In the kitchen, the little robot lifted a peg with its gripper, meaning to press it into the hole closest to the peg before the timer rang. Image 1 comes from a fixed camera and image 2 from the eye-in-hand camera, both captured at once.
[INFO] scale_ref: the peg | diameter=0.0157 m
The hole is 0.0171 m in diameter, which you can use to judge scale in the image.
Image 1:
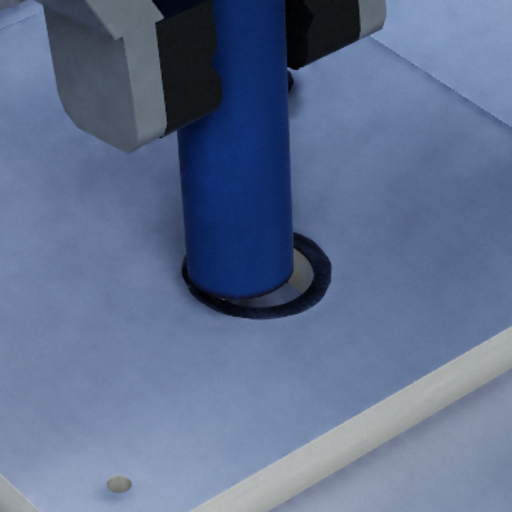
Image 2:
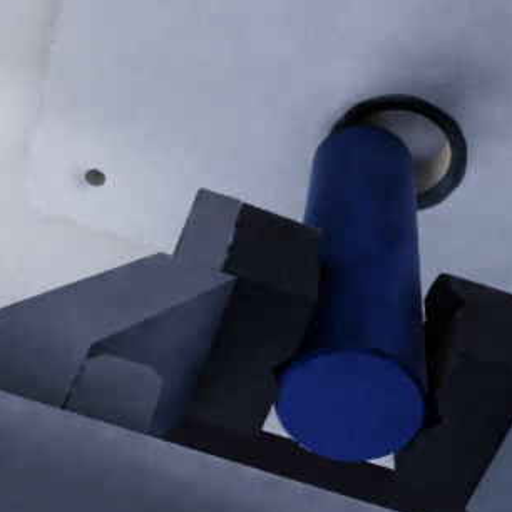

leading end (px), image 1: [240, 270]
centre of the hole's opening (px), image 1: [256, 270]
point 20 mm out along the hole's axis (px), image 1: [260, 161]
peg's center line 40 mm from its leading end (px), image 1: [227, 27]
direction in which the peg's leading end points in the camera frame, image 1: [0.05, 0.74, 0.67]
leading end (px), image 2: [363, 168]
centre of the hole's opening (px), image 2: [396, 156]
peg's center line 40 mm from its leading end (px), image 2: [353, 346]
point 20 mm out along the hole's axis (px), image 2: [394, 238]
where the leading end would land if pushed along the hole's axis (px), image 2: [364, 156]
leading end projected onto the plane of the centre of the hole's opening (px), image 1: [240, 289]

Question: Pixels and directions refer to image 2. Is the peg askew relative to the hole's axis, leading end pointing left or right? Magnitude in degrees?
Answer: left, 1°

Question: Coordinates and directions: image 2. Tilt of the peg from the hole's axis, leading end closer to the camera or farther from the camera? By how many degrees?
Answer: farther, 5°
